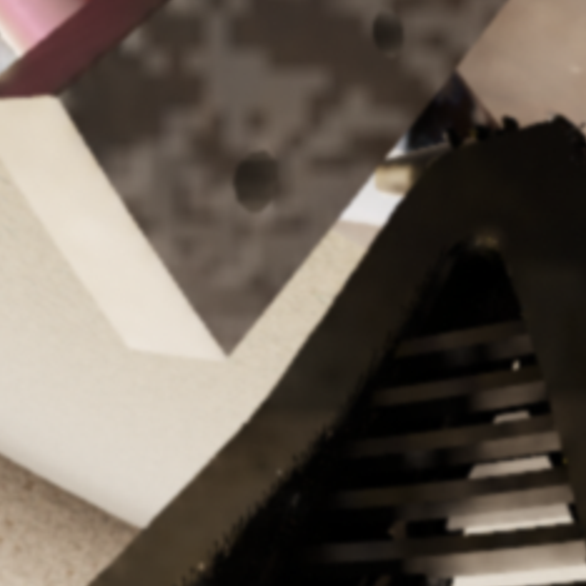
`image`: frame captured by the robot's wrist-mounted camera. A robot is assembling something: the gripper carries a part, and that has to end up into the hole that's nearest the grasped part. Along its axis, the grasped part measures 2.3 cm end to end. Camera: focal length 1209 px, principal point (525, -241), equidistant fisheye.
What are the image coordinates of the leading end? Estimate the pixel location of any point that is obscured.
(383, 176)
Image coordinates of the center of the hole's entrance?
(257, 180)
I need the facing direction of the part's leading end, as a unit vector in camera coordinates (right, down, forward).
[-0.83, 0.26, 0.49]
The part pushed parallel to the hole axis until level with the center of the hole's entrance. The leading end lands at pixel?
(236, 181)
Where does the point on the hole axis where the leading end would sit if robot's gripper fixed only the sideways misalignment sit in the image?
(403, 175)
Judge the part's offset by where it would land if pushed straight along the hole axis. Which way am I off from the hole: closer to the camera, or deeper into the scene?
Closer to the camera.
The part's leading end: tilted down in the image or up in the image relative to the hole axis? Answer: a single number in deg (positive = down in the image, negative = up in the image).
+1
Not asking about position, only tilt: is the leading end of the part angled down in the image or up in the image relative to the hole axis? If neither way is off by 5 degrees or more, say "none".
none
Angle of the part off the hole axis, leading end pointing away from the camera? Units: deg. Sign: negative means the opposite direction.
0
